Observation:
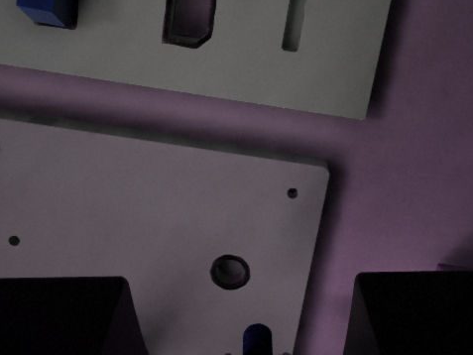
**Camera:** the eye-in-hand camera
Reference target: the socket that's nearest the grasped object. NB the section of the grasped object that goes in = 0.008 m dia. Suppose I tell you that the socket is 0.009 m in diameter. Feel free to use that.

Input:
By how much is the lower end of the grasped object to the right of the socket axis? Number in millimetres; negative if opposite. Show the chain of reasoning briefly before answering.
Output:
Leading end at x=257, y=335, socket at x=230, y=272
Gap along the axis ≈ 24.5 mm
Pushed straight in, it lands at x=256, y=288
Its miss has a component of 26.5 px to the right
Scale that way ≈ 3.16 px/mm
Offset = 26.5 / 3.16 = 8.4 mm
Answer: 8.4

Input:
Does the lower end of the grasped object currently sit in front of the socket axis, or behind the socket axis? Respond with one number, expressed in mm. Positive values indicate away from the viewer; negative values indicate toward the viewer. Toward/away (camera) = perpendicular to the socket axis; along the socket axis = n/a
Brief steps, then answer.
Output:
Leading end at x=257, y=335, socket at x=230, y=272
Gap along the axis ≈ 24.5 mm
Pushed straight in, it lands at x=256, y=288
Its miss has a component of 15.1 px away from the viewer
Scale that way ≈ 2.82 px/mm
Offset = 15.1 / 2.82 = 5.4 mm
Answer: 5.4

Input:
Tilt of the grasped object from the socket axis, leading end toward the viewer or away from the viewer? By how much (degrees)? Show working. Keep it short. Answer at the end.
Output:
If it were straight, the grasped object would be seen about 35° from end-on
It's seen about 35° from end-on
Its back end leans 35 - 35 = 0°
Answer: 0°
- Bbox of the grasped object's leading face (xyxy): [243, 322, 271, 347]
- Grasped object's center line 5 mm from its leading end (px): x=257, y=346
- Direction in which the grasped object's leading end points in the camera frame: [0.01, -0.27, 0.96]
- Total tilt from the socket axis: 1°
